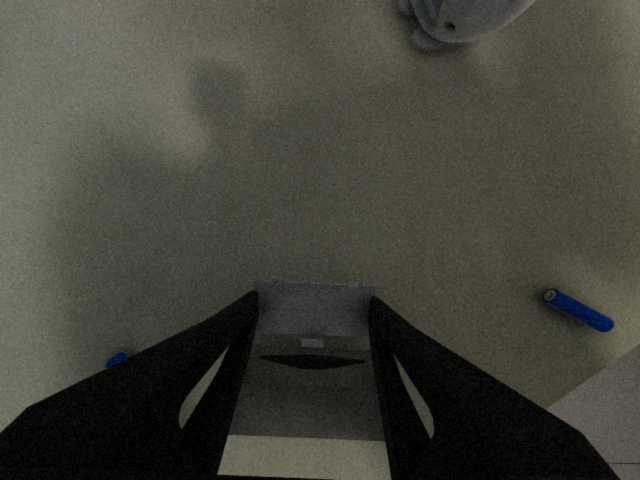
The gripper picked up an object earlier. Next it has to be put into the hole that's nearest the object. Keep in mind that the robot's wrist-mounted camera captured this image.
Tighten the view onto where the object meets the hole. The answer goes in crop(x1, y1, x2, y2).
crop(170, 200, 400, 430)
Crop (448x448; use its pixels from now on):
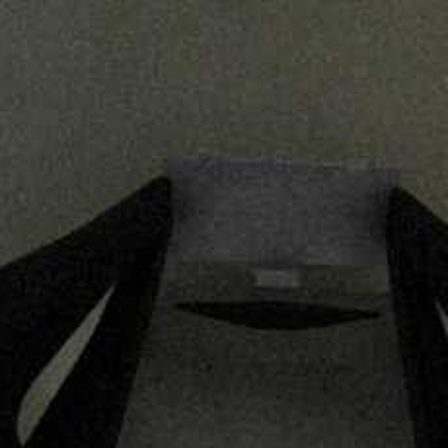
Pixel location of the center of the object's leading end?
(277, 280)
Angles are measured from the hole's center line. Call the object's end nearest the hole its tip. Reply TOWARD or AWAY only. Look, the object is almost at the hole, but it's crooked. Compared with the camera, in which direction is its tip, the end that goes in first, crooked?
AWAY
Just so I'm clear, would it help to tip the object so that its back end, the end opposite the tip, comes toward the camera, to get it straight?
No
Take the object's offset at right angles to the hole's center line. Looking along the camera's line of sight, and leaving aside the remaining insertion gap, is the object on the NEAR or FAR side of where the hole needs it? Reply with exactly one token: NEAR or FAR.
NEAR
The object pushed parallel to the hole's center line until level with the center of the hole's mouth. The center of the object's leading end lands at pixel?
(274, 343)
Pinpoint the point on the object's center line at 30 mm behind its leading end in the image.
(280, 186)
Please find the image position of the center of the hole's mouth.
(276, 315)
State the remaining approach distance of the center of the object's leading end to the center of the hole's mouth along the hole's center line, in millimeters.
21.3 mm
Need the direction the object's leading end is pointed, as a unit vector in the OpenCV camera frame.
[-0.04, 0.93, 0.36]
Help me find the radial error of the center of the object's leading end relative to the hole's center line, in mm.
10.1 mm
